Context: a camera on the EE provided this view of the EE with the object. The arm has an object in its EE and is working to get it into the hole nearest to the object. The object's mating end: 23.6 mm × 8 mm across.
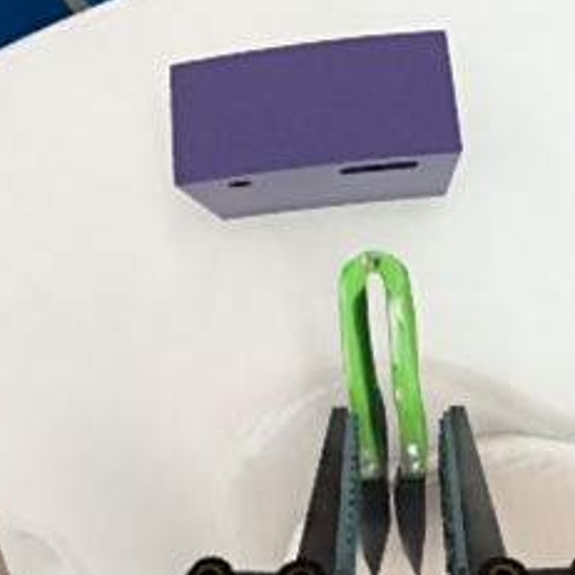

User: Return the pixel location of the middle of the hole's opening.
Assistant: (378, 167)
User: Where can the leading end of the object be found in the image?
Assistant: (370, 251)
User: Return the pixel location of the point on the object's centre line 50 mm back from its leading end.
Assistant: (386, 414)
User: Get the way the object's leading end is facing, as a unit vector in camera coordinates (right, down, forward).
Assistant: [-0.10, -0.99, -0.07]
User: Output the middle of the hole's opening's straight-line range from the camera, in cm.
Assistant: 20.7 cm
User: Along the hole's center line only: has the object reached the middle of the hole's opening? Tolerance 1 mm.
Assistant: no
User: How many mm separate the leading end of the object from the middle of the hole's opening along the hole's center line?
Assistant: 25.6 mm
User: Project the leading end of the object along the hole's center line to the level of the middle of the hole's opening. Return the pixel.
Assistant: (362, 171)
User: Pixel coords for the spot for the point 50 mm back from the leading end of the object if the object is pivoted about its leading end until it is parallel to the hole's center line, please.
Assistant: (386, 414)
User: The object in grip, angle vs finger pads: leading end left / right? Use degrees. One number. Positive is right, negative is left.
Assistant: -5.0
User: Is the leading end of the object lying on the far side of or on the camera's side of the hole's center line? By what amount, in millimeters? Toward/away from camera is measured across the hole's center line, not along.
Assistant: Can't tell exactly from this view: probably between 7.0 mm to the camera's side and 5.0 mm to the far side. I'd look again from closer, or from another side.
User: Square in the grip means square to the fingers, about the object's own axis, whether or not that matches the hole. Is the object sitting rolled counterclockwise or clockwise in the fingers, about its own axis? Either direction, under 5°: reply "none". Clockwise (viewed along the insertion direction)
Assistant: none
